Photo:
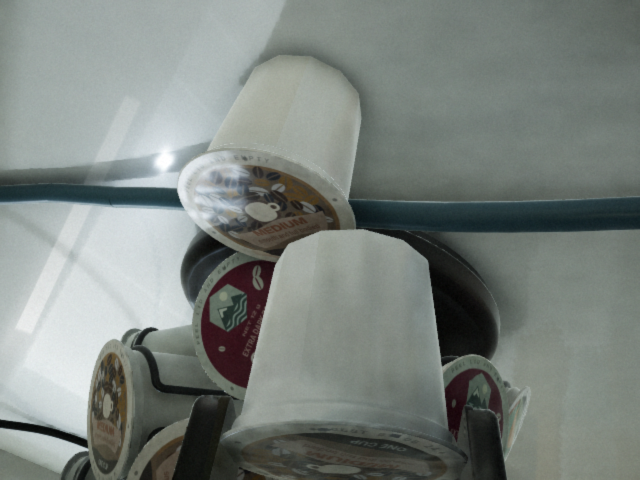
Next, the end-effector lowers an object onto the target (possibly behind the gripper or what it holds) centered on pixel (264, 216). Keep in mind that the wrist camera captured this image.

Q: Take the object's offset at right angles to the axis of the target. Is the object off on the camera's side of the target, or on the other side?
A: the camera's side
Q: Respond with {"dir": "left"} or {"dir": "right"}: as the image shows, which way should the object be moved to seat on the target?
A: {"dir": "left"}
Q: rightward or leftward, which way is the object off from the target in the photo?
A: rightward
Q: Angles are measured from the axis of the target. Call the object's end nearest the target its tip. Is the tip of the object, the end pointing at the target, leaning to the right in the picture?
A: No
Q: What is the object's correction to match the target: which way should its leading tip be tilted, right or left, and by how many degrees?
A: Right, 9 degrees
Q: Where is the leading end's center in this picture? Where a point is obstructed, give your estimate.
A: (352, 270)
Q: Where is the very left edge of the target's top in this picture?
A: (175, 189)
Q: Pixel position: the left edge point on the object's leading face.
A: (277, 258)
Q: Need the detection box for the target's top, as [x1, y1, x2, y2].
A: [176, 152, 354, 266]
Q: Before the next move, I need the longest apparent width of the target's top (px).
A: 184
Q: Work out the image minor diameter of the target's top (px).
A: 102
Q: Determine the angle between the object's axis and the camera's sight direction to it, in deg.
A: 60
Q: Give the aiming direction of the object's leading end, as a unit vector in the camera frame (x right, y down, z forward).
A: [0.08, -0.84, 0.54]
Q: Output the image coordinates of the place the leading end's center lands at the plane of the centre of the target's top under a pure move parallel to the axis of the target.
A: (366, 213)
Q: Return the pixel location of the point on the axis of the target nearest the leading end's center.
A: (245, 269)
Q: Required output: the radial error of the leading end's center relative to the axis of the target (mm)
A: 29.6
